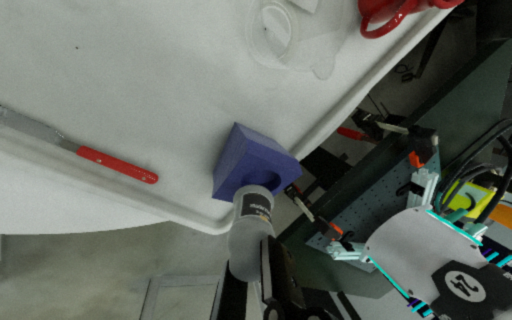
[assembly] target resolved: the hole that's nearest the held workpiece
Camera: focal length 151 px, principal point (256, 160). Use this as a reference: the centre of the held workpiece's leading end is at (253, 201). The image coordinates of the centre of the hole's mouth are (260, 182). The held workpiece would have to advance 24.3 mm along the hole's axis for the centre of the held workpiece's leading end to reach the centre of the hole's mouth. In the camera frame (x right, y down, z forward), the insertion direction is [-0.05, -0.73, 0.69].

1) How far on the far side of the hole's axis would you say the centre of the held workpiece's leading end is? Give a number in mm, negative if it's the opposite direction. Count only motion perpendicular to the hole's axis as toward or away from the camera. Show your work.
Leading end at (253, 201), hole at (260, 182)
Gap along the axis ≈ 24.3 mm
Pushed straight in, it lands at (252, 182)
Its miss has a component of 0.7 px to the near side
Scale that way ≈ 0.48 px/mm
Offset = 0.7 / 0.48 = 1.5 mm
Final answer: -1.5
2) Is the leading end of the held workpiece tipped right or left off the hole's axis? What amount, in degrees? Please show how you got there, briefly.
Leading end at (253, 201)
50 mm back along its center line: (251, 243)
If it were straight, that would be at (256, 254)
The difference has a component of 3.4 px left
At about 1.22 px/mm, that's 3.4 / 1.22 = 2.8 mm
Its back end leans asin(2.8 / 50) = 3° that way, so its leading end points right
Final answer: 3° right
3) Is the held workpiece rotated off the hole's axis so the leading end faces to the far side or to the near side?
far side
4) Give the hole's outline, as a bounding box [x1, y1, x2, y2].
[240, 169, 281, 193]
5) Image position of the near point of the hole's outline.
(260, 169)
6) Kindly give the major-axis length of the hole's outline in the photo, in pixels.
41
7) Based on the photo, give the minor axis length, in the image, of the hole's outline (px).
24
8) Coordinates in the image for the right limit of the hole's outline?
(281, 181)
